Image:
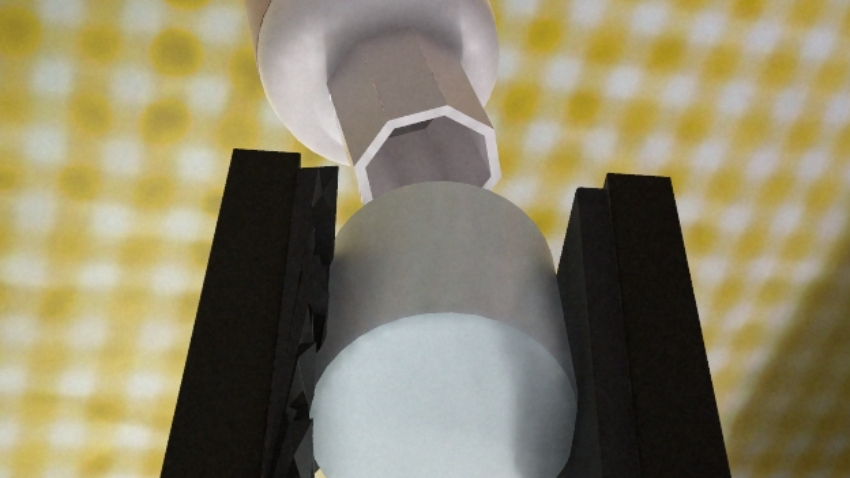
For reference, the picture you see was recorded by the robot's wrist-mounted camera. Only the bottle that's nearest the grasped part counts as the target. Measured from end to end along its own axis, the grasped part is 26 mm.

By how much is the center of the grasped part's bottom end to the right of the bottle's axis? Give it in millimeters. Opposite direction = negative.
-3.8

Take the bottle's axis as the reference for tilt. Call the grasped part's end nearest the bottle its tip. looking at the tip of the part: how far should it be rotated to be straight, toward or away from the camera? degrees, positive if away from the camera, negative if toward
-12.1°

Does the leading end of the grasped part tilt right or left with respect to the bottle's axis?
right

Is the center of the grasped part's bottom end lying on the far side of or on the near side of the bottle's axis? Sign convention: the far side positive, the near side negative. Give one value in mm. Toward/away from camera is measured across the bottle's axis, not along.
-7.7

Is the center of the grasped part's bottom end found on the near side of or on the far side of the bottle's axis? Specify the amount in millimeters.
near side, 7.7 mm
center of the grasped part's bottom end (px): (439, 283)
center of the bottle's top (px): (429, 173)
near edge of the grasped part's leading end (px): (403, 184)
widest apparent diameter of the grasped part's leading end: 232 px
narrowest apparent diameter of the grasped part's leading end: 198 px
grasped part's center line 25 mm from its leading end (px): (443, 422)
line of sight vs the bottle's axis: 36.7 deg
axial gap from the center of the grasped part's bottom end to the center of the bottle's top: 30.0 mm
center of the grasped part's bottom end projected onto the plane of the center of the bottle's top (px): (383, 139)
